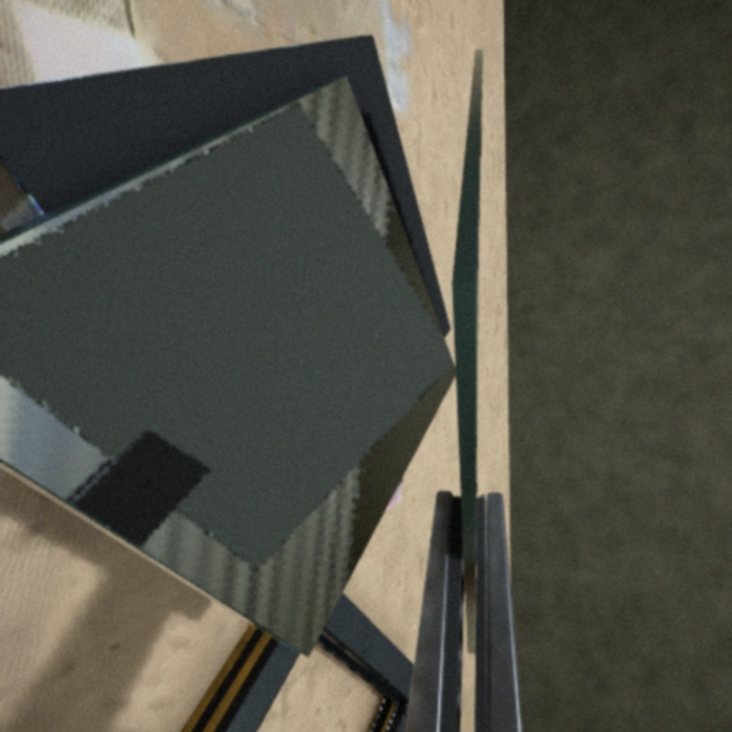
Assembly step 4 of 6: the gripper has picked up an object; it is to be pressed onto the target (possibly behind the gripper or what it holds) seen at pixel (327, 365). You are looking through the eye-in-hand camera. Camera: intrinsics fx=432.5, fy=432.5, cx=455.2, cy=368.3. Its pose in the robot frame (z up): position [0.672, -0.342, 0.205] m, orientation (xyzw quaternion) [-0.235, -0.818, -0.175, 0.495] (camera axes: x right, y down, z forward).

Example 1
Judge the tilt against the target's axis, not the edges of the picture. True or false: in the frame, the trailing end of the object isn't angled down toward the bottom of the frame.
True
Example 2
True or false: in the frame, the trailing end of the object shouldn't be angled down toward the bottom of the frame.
False
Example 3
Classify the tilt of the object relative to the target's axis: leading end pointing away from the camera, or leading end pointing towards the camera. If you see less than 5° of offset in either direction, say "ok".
Towards
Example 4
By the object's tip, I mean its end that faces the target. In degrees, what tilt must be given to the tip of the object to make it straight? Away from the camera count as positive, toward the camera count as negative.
+24°
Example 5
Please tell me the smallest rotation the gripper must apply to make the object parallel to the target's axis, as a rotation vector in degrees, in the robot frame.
[11, 21, 0]
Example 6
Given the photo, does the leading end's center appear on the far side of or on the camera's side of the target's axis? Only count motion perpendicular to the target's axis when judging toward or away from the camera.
Far side
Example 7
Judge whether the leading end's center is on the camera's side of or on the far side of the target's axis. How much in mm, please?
20 mm to the far side
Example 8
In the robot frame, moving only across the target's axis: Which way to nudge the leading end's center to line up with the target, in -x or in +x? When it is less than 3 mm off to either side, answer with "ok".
+x
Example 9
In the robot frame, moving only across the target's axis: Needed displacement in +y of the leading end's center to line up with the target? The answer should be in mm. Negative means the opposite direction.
-3
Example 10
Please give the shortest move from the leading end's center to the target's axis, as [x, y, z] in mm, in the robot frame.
[21.7, -3.4, 0.0]
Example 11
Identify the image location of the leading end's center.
(471, 347)
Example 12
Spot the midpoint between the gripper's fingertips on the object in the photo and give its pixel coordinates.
(470, 515)
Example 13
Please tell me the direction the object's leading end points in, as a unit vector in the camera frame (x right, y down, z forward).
[-1.00, -0.01, 0.06]
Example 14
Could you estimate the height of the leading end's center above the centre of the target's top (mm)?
51
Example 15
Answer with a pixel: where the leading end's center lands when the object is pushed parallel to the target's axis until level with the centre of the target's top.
(362, 344)
